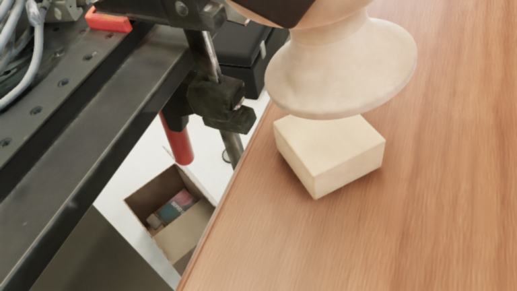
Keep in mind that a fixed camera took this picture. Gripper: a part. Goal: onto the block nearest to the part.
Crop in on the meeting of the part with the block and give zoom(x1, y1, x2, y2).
zoom(210, 0, 490, 280)
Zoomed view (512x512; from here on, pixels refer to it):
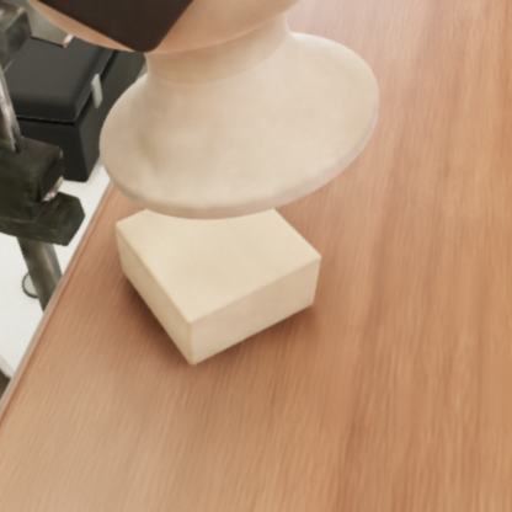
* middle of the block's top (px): (212, 238)
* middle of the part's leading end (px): (233, 128)
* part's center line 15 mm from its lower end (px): (214, 43)
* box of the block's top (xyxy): [111, 166, 324, 323]
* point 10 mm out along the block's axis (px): (212, 200)
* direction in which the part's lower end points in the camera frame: [0.32, 0.66, 0.68]
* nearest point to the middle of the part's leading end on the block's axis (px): (212, 112)
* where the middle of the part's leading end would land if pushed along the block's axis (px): (230, 254)
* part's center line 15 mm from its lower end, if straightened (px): (235, 42)
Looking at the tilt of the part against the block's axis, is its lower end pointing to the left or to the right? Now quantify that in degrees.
10.8° right
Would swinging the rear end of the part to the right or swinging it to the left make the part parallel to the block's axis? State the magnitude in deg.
10.8° right
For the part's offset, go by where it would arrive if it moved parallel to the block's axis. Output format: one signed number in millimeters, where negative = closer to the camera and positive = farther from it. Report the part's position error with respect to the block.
-4
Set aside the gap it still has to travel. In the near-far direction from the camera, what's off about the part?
It's too near the camera.
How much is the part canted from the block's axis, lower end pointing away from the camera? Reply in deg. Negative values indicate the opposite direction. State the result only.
-2.1
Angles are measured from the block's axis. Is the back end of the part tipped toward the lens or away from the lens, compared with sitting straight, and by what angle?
Away from the lens, 2.1°
